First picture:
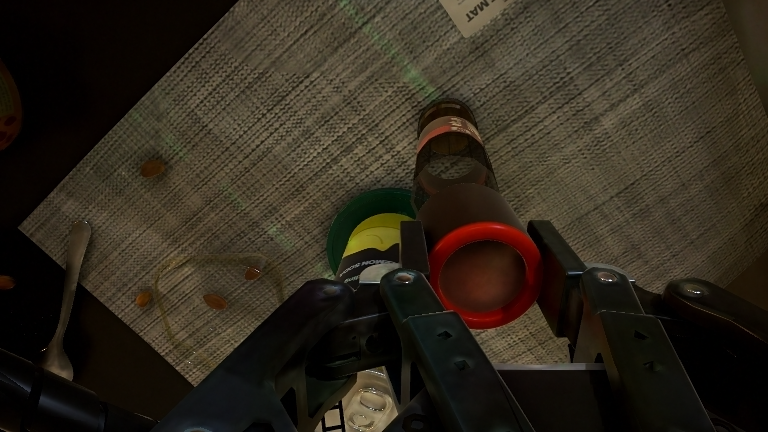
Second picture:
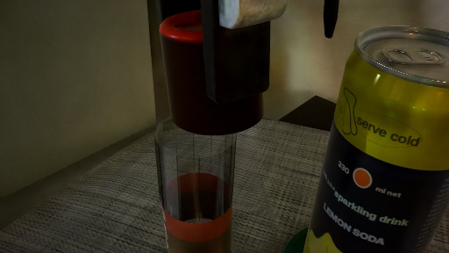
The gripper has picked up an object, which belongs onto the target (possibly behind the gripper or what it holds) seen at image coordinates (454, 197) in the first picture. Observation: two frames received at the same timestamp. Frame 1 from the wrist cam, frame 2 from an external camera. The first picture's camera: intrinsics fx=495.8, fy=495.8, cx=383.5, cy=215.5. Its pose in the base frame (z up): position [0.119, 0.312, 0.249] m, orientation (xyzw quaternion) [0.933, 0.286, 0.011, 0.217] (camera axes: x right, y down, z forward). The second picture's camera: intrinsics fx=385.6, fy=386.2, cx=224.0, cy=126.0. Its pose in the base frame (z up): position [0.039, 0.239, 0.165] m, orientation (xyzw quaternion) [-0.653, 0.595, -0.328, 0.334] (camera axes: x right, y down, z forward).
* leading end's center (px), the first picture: (464, 231)
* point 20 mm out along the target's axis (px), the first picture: (455, 220)
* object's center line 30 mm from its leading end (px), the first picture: (477, 271)
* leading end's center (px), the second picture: (217, 111)
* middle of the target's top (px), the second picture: (196, 132)
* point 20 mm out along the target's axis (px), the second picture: (195, 88)
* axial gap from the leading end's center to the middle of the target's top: 0.0040 m
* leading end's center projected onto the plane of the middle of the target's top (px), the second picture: (217, 119)
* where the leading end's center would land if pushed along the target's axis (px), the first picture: (463, 227)
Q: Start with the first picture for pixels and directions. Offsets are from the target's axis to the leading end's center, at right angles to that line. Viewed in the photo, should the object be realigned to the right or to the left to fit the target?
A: Left
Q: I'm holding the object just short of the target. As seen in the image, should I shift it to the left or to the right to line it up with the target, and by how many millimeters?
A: To the left, 2.8 mm
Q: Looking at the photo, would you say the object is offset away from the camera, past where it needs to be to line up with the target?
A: Yes
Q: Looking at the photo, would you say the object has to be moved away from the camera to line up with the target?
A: No
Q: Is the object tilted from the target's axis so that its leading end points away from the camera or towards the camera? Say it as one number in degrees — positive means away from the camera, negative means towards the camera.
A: 0.5
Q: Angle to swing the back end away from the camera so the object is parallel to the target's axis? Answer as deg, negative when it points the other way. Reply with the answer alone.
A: 0.5
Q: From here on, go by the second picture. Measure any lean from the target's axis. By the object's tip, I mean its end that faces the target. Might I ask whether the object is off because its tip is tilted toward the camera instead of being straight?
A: Yes
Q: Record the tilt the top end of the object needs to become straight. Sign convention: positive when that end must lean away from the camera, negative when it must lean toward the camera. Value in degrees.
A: -4.2°
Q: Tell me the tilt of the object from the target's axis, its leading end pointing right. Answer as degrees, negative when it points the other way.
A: 3.4
